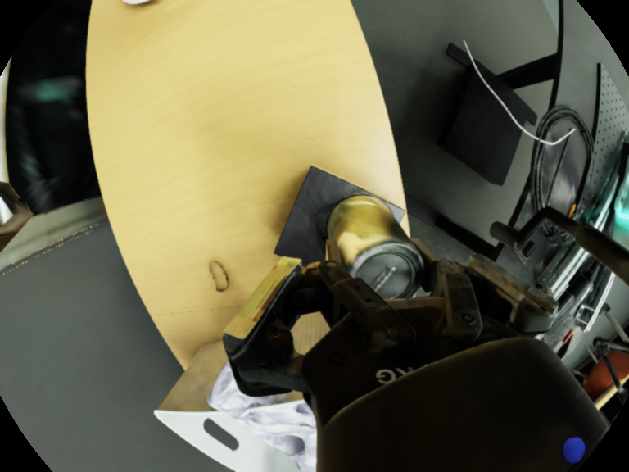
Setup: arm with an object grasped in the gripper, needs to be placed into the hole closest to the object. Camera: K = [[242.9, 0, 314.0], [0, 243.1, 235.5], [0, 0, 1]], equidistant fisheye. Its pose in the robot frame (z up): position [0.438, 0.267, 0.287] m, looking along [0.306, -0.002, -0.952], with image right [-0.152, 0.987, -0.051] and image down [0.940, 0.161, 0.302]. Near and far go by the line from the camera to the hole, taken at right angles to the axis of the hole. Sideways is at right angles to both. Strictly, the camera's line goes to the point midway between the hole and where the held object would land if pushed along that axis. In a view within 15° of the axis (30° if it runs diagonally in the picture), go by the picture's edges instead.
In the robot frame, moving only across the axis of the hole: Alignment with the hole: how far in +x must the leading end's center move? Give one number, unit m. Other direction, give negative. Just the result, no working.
0.0122
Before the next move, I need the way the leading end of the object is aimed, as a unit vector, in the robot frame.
[-0.05, -0.04, -1.00]
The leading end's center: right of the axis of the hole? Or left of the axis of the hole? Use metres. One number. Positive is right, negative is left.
0.0142
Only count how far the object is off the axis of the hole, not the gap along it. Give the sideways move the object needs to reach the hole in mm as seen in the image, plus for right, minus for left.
-14.2 mm
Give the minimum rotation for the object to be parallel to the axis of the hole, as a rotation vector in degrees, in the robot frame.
[2, -3, 0]
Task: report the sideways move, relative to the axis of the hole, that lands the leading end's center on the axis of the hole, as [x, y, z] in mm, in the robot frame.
[12.2, -9.3, 0.0]
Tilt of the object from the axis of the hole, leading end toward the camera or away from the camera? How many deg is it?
toward, 3.4°
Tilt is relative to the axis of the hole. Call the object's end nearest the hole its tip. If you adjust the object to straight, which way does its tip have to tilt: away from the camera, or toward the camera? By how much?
Away from the camera, 3.4 degrees
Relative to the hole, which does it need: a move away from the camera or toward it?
away
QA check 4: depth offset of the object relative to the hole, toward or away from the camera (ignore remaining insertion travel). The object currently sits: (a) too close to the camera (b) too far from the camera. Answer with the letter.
a
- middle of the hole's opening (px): (346, 231)
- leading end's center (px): (361, 227)
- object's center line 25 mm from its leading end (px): (365, 237)
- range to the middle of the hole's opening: 24.6 cm
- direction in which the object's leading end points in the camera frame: [0.02, -0.35, 0.94]
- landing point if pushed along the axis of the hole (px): (358, 221)
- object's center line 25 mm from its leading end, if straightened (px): (365, 236)
